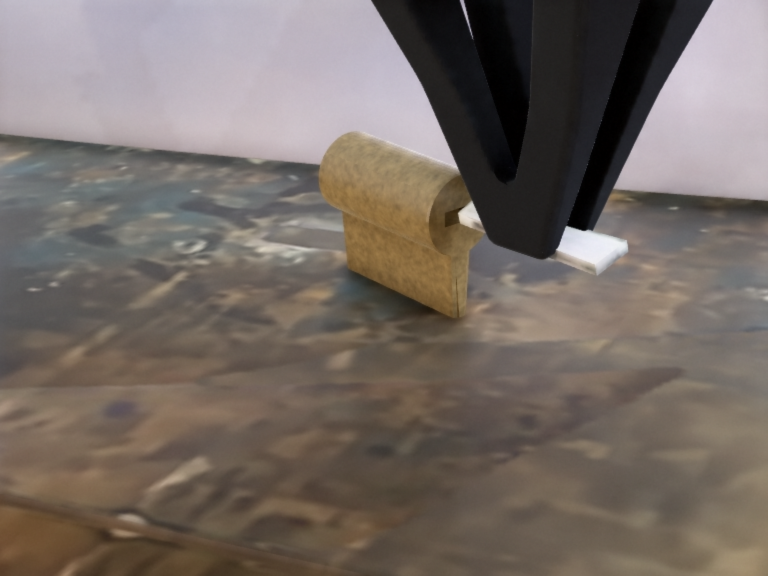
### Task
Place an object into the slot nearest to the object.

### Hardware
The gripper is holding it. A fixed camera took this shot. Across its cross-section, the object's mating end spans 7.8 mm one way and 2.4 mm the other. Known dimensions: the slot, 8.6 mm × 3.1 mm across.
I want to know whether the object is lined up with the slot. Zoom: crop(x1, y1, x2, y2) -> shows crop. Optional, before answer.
crop(400, 150, 500, 250)
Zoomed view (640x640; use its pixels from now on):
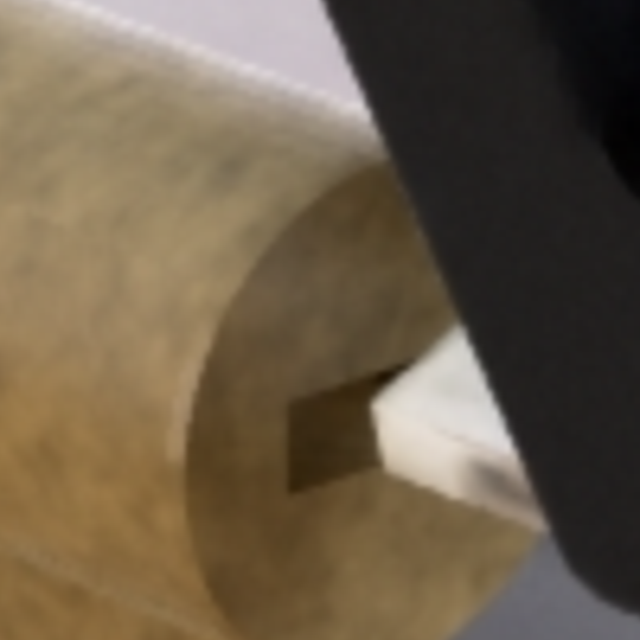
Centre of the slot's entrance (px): (390, 415)
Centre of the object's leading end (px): (415, 385)
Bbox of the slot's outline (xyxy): [285, 334, 494, 497]
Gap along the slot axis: 1.7 mm
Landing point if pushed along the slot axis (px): (377, 370)

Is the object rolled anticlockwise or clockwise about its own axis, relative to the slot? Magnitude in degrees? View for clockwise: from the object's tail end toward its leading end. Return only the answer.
Anticlockwise, 12 deg

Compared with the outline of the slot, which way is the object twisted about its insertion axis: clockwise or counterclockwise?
It's twisted counterclockwise.

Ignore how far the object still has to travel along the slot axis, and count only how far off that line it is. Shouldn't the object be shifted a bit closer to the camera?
No

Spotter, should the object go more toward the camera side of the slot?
No

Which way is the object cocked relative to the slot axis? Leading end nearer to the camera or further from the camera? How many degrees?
Nearer, 2 deg
